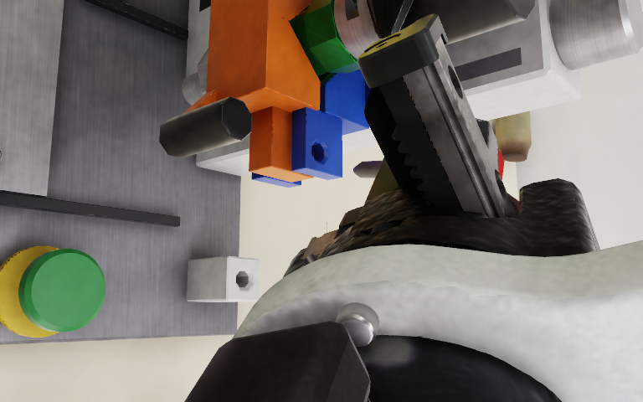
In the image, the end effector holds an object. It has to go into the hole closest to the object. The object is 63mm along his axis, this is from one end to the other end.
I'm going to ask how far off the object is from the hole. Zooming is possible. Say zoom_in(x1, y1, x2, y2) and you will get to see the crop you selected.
zoom_in(270, 120, 400, 250)
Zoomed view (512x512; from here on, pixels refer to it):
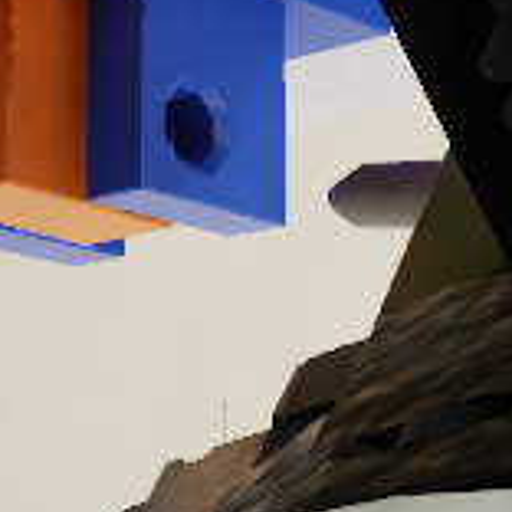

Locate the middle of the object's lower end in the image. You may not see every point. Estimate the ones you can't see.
(336, 197)

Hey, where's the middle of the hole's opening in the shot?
(197, 124)

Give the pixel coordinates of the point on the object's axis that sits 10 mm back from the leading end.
(402, 195)

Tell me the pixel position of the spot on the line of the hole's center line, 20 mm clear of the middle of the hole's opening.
(357, 86)

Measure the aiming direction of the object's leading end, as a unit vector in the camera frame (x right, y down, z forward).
[-0.56, -0.03, 0.83]

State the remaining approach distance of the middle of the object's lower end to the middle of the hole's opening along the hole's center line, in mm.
14.1 mm

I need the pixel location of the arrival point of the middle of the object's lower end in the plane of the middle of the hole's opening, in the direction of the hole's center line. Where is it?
(225, 220)

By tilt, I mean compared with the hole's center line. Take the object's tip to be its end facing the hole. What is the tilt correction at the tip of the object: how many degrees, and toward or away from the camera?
16° toward the camera

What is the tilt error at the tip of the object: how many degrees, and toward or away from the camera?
16° away from the camera

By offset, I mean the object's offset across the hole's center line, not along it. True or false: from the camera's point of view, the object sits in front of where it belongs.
False

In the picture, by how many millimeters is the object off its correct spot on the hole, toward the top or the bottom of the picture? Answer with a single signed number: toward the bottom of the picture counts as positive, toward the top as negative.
+9.9 mm

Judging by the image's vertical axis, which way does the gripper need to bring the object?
Up

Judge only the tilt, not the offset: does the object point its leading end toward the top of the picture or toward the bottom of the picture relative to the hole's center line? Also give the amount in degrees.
Up, 5°

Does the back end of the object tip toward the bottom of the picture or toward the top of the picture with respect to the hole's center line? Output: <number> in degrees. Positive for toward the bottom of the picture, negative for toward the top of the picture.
5
